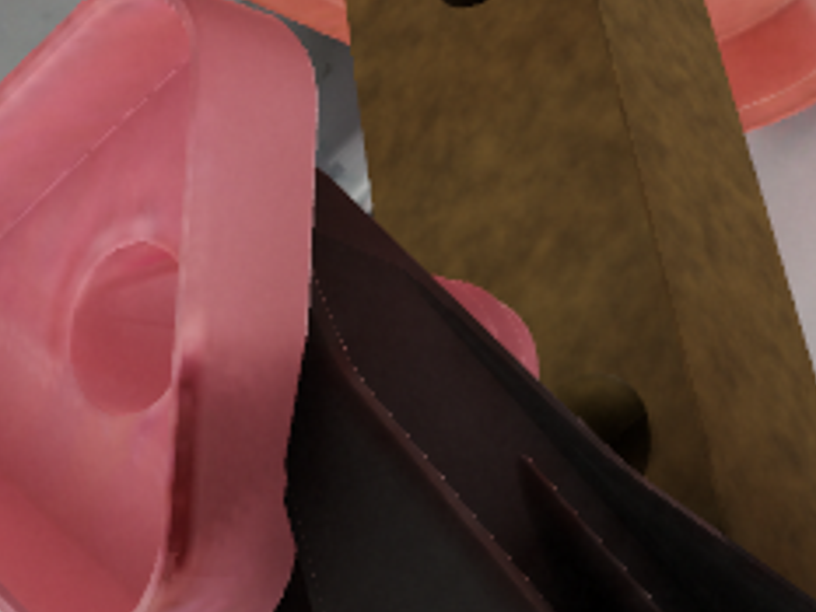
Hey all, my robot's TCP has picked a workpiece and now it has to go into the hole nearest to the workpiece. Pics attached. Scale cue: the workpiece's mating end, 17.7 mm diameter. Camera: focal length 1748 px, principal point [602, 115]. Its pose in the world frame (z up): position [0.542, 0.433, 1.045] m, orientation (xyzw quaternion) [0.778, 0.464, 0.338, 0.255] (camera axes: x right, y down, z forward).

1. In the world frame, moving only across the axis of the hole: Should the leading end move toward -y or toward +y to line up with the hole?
-y
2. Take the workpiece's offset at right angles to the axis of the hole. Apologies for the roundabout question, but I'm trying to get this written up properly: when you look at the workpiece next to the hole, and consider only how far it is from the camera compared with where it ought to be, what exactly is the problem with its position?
It's too close to the camera
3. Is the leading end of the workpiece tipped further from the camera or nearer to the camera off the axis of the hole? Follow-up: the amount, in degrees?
9° further
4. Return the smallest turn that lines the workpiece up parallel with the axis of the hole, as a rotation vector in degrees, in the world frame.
[4, -12, 0]
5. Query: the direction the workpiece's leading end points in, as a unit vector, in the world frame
[0.92, 0.33, -0.21]
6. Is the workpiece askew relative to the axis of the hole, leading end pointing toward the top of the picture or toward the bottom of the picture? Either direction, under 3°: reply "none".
up
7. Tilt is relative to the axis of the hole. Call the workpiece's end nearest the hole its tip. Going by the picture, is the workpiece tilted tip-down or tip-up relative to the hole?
tip-up
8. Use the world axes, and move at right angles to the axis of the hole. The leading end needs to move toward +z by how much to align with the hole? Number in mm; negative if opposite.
-2.4
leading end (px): [481, 378]
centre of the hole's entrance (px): [583, 453]
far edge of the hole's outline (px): [527, 431]
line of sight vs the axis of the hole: 42°
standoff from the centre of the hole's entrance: 24.7 mm
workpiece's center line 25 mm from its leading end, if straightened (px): [292, 302]
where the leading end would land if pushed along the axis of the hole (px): [634, 439]
